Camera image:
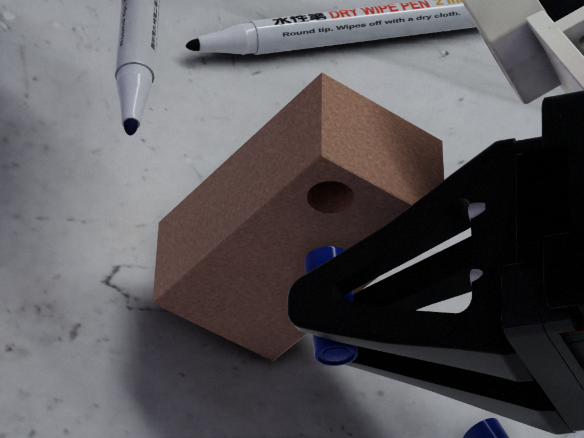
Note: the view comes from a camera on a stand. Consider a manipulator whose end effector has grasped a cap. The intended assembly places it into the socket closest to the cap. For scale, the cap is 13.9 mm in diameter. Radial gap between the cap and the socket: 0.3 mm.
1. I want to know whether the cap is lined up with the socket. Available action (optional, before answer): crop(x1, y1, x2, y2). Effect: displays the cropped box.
crop(170, 100, 470, 400)
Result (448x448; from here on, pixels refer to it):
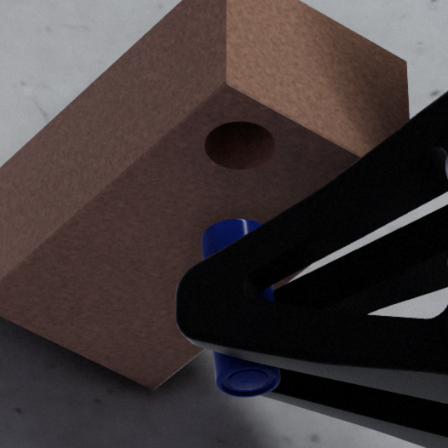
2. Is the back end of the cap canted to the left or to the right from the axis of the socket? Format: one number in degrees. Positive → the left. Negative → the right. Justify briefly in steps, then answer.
Leading end at (234, 236)
30 mm back along its center line: (246, 364)
If it were straight, that would be at (234, 351)
The difference has a component of 12.3 px to the right
At about 5.06 px/mm, that's 12.3 / 5.06 = 2.4 mm
Its back end leans asin(2.4 / 30) = 5° that way, so its leading end points to the left
=> -5
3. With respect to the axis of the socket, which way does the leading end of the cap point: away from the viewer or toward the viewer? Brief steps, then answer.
If it were straight, the cap would be seen about 49° from end-on
It's seen about 58° from end-on
Its back end leans 58 - 49 = 9° away from the viewer, so its leading end points toward the viewer
=> Toward
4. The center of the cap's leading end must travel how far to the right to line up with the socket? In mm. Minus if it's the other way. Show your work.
Leading end at (234, 236), socket at (240, 145)
Gap along the axis ≈ 15.4 mm
Pushed straight in, it lands at (234, 180)
Its miss has a component of 5.0 px to the left
Scale that way ≈ 4.86 px/mm
Offset = 5.0 / 4.86 = 1.0 mm
=> +1.0
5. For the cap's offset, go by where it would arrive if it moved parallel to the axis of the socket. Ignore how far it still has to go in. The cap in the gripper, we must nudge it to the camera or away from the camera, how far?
To the camera, 10.5 mm.
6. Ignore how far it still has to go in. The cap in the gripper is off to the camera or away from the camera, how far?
Away from the camera, 10.5 mm.
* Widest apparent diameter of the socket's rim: 71 px
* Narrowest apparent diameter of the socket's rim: 48 px
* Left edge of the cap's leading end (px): (200, 238)
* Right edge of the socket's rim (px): (275, 145)
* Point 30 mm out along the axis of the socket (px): (239, 257)
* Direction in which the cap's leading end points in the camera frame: [-0.07, -0.84, 0.54]
